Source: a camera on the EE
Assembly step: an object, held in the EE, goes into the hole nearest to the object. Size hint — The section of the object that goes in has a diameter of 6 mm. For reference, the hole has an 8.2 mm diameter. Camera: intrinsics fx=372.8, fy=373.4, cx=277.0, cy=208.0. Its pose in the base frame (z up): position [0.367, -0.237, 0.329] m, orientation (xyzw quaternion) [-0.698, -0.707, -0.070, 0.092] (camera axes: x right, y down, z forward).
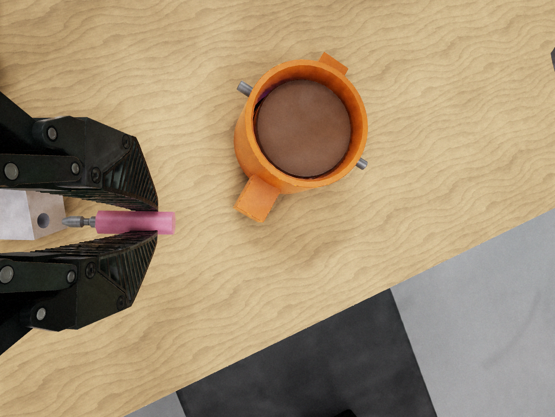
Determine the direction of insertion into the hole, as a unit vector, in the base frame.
[0.00, -0.91, -0.41]
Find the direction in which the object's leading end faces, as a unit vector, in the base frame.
[-0.01, -0.99, -0.11]
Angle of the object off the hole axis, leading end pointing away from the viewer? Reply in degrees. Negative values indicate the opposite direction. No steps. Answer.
-18
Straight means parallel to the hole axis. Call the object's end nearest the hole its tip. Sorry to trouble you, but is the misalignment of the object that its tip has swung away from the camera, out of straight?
No
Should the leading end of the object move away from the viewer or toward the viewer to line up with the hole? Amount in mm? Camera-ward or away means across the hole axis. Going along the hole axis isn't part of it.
3.8 mm away
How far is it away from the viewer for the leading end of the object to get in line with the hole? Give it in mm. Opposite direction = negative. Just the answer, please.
3.8
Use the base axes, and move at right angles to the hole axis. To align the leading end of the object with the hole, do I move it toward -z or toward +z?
-z
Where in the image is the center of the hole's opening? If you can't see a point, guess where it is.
[43, 220]
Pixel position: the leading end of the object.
[62, 221]
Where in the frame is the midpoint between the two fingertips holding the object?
[149, 222]
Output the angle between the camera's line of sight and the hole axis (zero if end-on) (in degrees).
47
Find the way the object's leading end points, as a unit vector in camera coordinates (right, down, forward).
[-0.99, -0.02, -0.12]
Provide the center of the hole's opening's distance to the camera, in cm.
23.5 cm
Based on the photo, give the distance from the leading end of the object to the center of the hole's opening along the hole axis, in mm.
15.2
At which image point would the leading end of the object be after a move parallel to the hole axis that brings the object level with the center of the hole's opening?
[37, 221]
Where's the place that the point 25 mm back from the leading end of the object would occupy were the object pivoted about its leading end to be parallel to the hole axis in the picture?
[105, 221]
